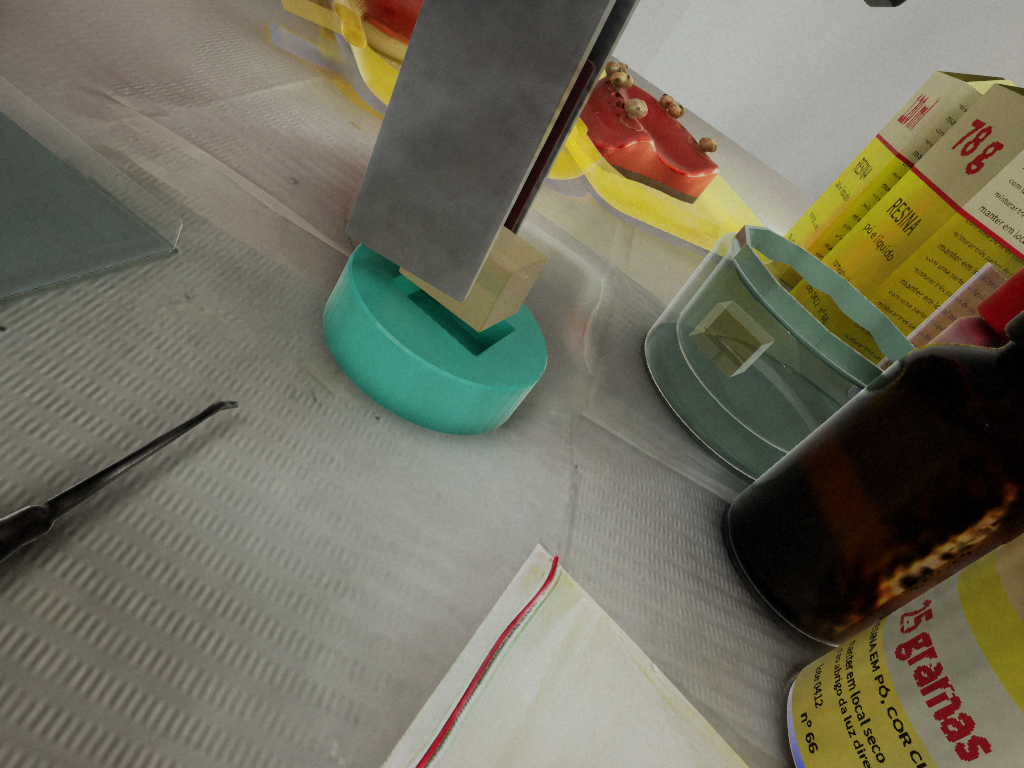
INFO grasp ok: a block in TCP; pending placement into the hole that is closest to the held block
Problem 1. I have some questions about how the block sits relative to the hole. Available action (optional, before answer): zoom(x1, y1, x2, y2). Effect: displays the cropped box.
zoom(320, 200, 550, 430)
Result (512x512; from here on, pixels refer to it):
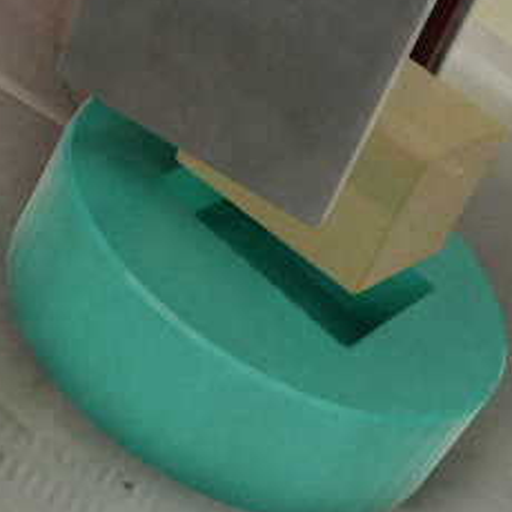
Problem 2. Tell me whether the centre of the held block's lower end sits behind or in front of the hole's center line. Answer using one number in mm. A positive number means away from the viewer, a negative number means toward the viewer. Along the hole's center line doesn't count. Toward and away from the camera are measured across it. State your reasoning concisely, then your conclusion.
Leading end at (310, 207), hole at (301, 236)
Gap along the axis ≈ 3.6 mm
Pushed straight in, it lands at (292, 236)
Its miss has a component of 5.3 px toward the viewer
Scale that way ≈ 5.43 px/mm
Offset = 5.3 / 5.43 = 1.0 mm
Answer: -1.0
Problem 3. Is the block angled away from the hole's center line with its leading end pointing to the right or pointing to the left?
Right
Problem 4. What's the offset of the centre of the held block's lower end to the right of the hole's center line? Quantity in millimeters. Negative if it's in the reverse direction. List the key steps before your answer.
Leading end at (310, 207), hole at (301, 236)
Gap along the axis ≈ 3.6 mm
Pushed straight in, it lands at (292, 236)
Its miss has a component of 7.3 px to the left
Scale that way ≈ 11.02 px/mm
Offset = 7.3 / 11.02 = 0.7 mm
Answer: -0.7
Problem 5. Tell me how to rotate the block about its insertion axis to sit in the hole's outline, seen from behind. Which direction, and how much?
Counterclockwise, 2 degrees
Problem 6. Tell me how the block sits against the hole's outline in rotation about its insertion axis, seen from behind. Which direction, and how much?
Clockwise, 2 degrees
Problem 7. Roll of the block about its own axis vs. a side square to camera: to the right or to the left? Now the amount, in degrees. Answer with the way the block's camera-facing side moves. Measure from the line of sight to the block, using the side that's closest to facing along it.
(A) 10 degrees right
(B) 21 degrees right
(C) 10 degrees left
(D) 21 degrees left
D
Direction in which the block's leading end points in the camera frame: [-0.44, 0.73, 0.52]
